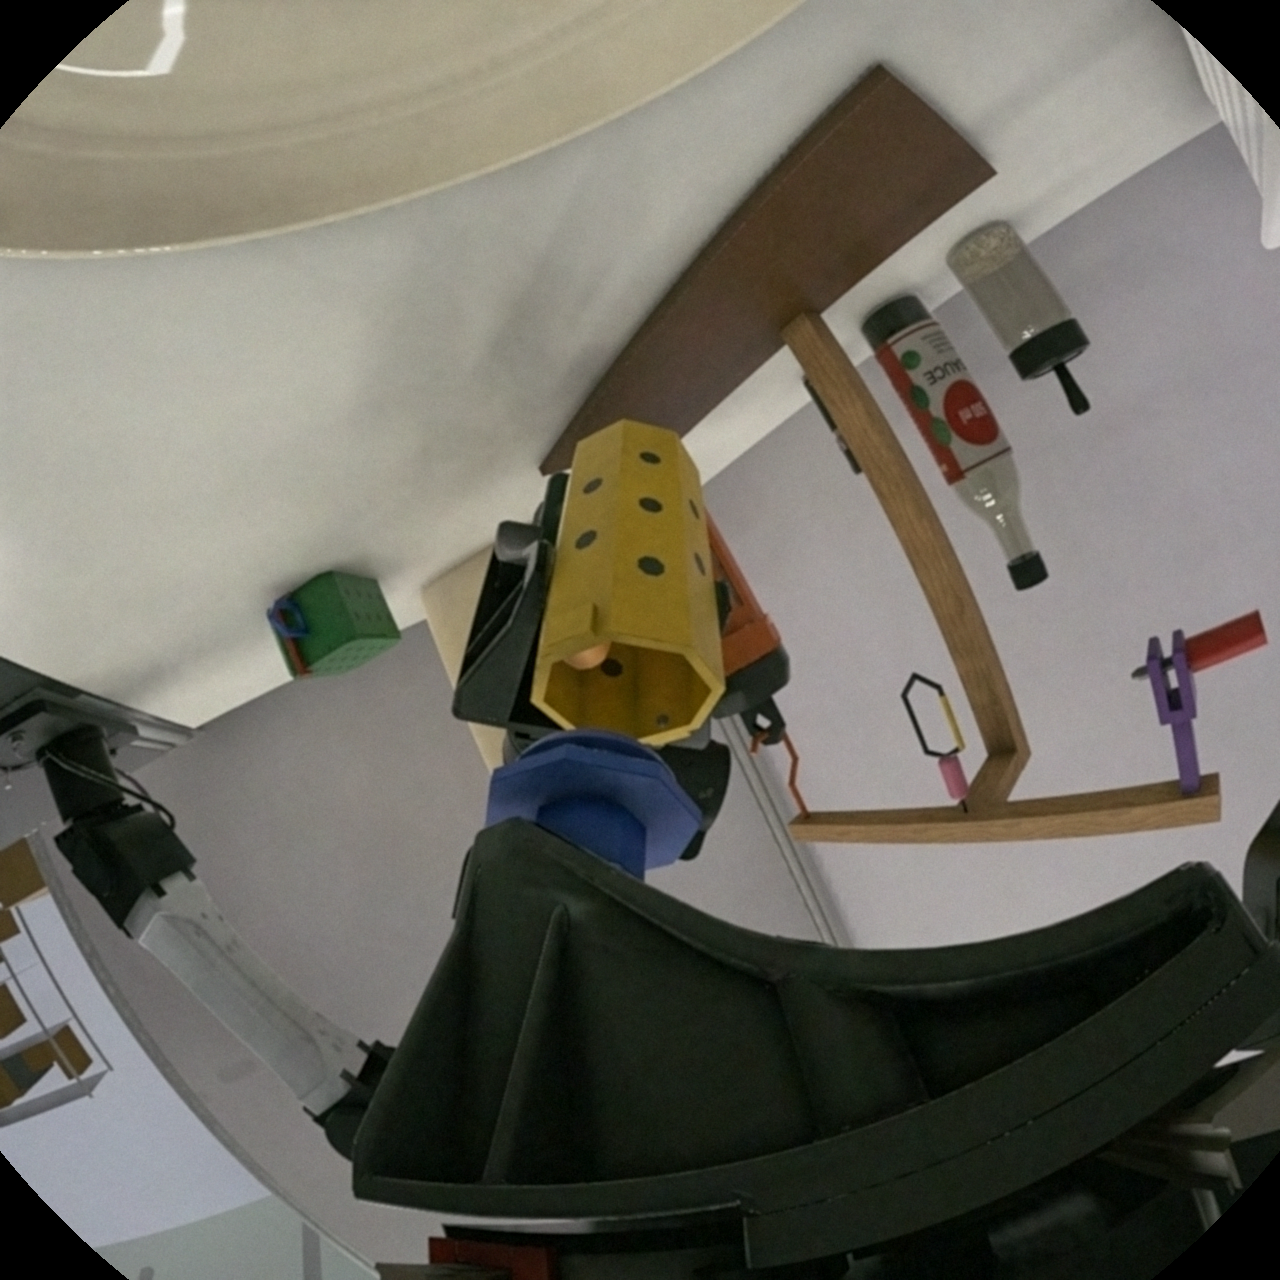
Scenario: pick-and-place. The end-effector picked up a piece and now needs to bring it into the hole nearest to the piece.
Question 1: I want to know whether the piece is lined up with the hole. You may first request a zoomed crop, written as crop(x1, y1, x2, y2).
crop(380, 610, 730, 960)
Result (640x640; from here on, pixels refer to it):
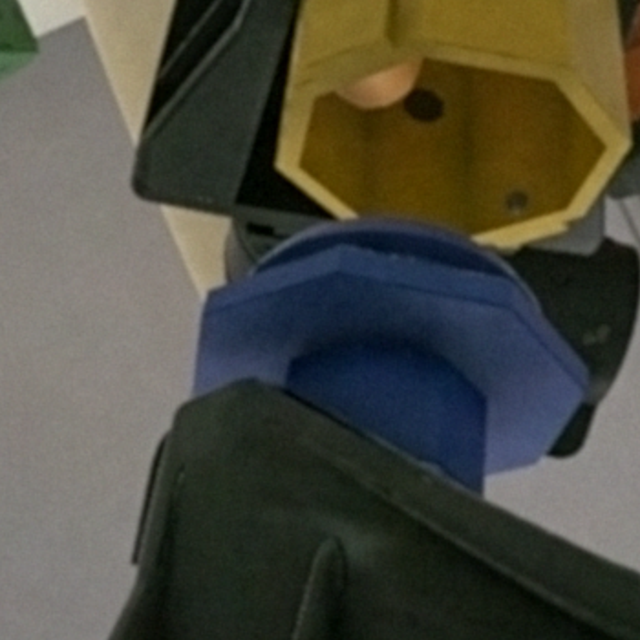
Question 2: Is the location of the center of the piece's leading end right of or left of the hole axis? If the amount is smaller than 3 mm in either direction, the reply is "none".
Left
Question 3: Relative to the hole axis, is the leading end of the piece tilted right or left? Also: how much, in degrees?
2.6° right
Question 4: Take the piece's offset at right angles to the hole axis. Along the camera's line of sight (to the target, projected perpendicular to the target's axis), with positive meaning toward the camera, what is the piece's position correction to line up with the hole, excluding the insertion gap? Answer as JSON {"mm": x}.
{"mm": 5}
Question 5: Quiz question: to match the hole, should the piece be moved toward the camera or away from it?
Toward it
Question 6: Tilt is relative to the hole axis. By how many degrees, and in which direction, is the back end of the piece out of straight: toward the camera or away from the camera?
10.6°, toward the camera
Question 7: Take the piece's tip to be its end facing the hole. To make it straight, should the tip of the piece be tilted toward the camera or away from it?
The tip should be tilted 10.6° toward the camera.
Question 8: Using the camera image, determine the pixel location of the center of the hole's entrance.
[450, 157]
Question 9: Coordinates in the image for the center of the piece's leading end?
[393, 303]
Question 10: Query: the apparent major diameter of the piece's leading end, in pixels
274
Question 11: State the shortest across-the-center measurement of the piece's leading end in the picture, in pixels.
165
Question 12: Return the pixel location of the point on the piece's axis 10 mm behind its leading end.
[385, 366]
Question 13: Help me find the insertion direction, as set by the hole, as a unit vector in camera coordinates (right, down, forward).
[0.01, -0.76, 0.65]
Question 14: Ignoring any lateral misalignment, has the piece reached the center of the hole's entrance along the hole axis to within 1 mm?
No
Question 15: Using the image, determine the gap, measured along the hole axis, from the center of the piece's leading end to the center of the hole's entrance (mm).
20
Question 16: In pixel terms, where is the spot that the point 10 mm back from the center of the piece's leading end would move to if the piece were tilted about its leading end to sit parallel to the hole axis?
[389, 373]
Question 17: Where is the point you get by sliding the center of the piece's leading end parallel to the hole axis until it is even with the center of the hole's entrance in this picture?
[400, 177]
